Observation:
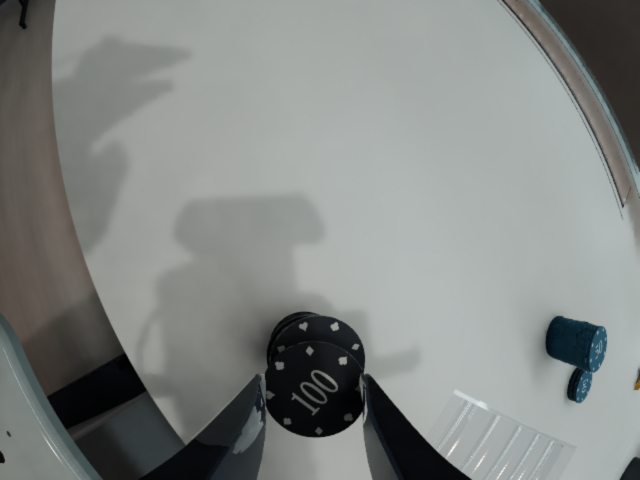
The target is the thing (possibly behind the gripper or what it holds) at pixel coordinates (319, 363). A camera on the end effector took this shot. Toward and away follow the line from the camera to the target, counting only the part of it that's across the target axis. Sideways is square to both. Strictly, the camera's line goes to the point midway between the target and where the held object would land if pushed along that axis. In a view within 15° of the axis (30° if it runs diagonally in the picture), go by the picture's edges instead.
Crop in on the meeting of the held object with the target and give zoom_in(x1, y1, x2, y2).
zoom_in(170, 260, 390, 480)
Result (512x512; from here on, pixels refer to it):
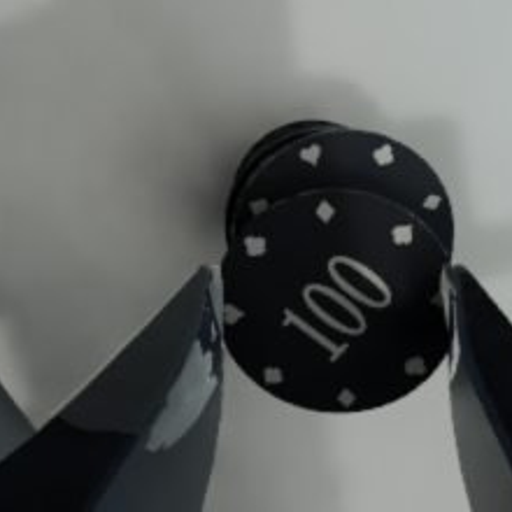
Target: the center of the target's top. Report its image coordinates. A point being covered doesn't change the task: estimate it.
[347, 240]
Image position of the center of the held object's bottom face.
[337, 303]
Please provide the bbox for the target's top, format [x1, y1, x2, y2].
[234, 130, 454, 341]
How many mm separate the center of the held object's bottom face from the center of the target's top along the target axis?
8 mm
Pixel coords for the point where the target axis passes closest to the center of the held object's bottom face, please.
[358, 254]
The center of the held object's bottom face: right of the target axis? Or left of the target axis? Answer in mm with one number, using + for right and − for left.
-7
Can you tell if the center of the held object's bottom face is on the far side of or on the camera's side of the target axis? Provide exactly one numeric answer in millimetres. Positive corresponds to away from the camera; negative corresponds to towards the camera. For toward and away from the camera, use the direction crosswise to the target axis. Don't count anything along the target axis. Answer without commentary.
+5
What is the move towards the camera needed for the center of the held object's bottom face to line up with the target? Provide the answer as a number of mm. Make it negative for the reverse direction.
+5
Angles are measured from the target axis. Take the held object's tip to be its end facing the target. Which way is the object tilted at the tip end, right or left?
Right
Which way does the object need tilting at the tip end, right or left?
Left
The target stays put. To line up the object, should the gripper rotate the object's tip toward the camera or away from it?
Rotate the tip 8° toward the camera.
